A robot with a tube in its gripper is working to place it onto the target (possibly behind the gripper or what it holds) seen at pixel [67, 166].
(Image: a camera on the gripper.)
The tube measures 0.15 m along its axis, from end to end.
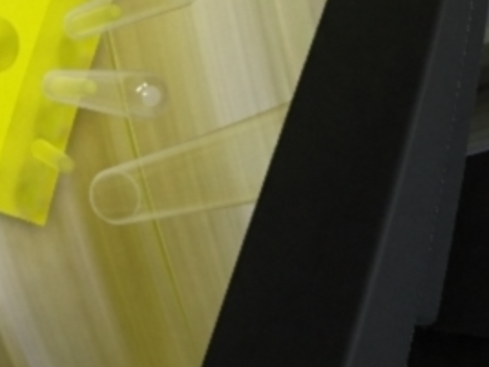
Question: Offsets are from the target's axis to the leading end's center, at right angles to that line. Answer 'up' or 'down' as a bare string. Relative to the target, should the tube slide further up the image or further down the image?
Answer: down

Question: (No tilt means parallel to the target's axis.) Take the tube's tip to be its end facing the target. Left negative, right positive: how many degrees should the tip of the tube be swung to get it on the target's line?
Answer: 5.5°

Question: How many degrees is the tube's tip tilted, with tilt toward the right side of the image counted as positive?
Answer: -5.5°

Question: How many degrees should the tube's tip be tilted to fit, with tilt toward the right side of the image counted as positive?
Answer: 5.5°

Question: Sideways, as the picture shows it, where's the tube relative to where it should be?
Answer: Too far left

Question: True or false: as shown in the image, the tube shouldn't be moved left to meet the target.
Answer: True

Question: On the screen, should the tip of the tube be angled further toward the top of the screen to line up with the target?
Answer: Yes
